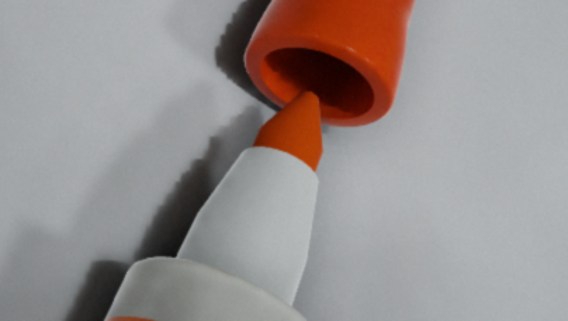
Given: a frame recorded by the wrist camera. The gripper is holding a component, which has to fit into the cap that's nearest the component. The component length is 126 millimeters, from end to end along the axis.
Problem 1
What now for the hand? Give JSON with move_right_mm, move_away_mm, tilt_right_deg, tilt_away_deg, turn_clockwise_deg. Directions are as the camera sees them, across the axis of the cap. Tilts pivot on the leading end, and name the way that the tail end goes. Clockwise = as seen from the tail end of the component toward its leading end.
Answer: {"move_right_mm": 0.2, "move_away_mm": 1.7, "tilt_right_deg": 2, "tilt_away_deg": 0, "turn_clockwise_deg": 0}
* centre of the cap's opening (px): (316, 84)
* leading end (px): (311, 91)
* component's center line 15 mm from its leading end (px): (253, 233)
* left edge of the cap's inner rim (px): (260, 63)
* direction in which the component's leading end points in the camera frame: [0.34, -0.80, 0.50]
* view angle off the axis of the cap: 59°
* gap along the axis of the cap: 2 mm
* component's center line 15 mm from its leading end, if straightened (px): (257, 235)
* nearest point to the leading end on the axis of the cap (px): (310, 101)
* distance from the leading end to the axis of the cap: 2 mm
